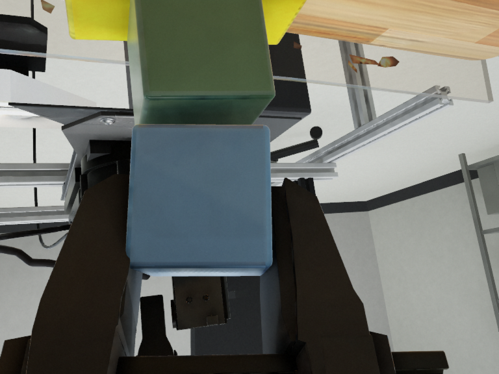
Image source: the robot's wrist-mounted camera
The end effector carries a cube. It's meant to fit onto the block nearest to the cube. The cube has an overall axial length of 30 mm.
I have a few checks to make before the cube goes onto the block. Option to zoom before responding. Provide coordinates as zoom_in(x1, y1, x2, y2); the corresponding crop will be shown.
zoom_in(90, 10, 390, 310)
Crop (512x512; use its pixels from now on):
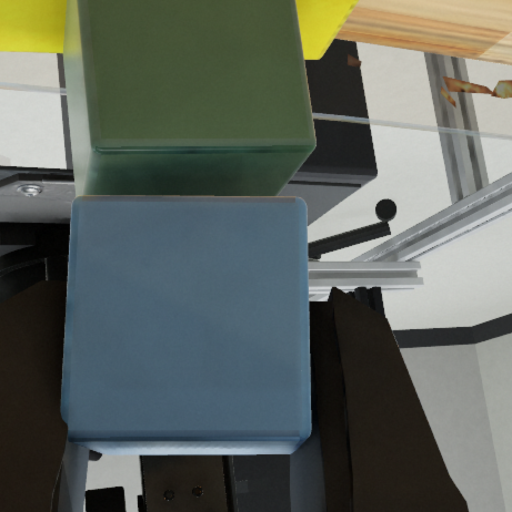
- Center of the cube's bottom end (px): (195, 230)
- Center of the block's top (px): (189, 191)
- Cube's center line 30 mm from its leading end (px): (191, 448)
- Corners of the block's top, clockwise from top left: (90, 150), (322, 148), (261, 221), (77, 228)
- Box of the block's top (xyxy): [77, 148, 322, 228]
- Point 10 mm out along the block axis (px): (197, 259)
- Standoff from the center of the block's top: 5.8 mm
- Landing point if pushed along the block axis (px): (191, 191)
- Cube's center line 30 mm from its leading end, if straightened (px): (221, 447)

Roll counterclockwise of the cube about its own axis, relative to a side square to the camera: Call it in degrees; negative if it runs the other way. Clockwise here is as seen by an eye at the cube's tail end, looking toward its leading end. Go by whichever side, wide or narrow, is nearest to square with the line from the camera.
4

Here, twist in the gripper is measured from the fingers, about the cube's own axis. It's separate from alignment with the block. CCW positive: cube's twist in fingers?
+6°

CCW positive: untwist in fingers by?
-6°

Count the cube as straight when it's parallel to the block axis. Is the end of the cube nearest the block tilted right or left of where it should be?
right

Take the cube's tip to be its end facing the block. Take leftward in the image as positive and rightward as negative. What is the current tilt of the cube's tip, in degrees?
-7°

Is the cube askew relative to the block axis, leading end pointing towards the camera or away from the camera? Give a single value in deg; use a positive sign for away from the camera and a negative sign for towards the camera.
1

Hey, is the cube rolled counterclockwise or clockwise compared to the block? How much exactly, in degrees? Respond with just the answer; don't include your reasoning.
Counterclockwise, 14 deg

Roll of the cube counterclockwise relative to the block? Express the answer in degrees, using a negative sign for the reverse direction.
14
